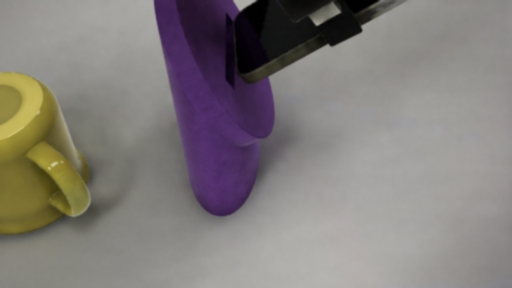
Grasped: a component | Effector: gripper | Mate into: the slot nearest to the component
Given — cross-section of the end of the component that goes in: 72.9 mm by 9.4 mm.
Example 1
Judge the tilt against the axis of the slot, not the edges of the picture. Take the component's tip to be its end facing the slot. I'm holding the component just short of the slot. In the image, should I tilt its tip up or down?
Up
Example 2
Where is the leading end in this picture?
(237, 51)
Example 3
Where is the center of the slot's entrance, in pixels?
(230, 49)
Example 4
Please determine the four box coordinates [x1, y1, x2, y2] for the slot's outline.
[225, 11, 234, 90]
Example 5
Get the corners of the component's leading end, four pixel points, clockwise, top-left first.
(231, 20), (239, 29), (243, 84), (235, 75)
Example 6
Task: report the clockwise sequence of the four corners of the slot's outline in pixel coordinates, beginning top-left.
(226, 11), (234, 23), (234, 90), (225, 79)
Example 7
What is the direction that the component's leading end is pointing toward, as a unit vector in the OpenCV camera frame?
[-0.83, 0.42, 0.36]
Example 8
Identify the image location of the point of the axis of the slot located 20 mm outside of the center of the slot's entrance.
(255, 37)
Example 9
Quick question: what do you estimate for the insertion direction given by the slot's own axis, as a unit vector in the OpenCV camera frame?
[-0.87, 0.35, 0.34]
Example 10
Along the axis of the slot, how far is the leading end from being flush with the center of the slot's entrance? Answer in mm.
5.6 mm
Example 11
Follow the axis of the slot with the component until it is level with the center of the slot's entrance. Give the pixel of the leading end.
(230, 54)
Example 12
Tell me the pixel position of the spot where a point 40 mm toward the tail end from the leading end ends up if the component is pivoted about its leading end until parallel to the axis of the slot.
(289, 26)
